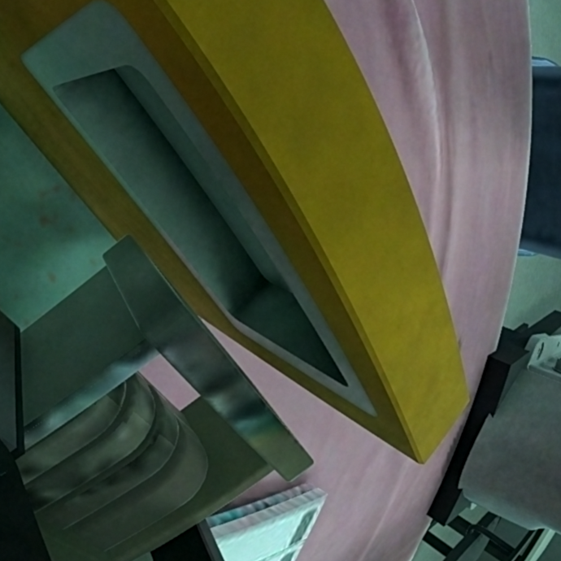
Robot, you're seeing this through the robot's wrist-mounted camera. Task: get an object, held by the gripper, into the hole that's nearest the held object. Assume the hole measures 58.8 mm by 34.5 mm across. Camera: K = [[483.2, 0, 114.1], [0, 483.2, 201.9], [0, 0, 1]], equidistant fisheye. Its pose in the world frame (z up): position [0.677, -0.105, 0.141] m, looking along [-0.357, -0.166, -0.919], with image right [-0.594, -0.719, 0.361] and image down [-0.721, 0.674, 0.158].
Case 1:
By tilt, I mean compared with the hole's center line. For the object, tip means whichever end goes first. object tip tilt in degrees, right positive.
7.0
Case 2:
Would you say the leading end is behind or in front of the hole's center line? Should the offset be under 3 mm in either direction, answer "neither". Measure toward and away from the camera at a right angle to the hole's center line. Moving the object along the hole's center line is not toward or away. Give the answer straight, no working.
behind
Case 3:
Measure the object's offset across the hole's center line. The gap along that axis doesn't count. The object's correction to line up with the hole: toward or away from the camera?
Toward
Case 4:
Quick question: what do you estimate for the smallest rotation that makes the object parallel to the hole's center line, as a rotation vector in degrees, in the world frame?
[11, 0, 0]
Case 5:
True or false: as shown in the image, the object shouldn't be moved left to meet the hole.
False
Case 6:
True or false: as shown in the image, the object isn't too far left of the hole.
True
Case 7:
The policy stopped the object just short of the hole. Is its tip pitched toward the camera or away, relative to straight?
Its tip is pitched toward the camera.
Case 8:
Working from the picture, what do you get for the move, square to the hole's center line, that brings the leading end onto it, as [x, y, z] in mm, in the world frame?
[28.6, 0.0, 8.8]
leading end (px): [229, 356]
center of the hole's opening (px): [203, 238]
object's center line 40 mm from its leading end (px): [69, 470]
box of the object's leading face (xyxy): [127, 229, 317, 465]
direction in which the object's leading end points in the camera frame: [0.78, -0.63, 0.00]
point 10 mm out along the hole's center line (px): [156, 286]
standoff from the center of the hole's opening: 7.1 mm
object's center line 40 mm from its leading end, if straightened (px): [78, 496]
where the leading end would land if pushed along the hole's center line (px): [254, 329]
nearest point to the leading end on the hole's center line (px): [170, 272]
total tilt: 10.6 degrees
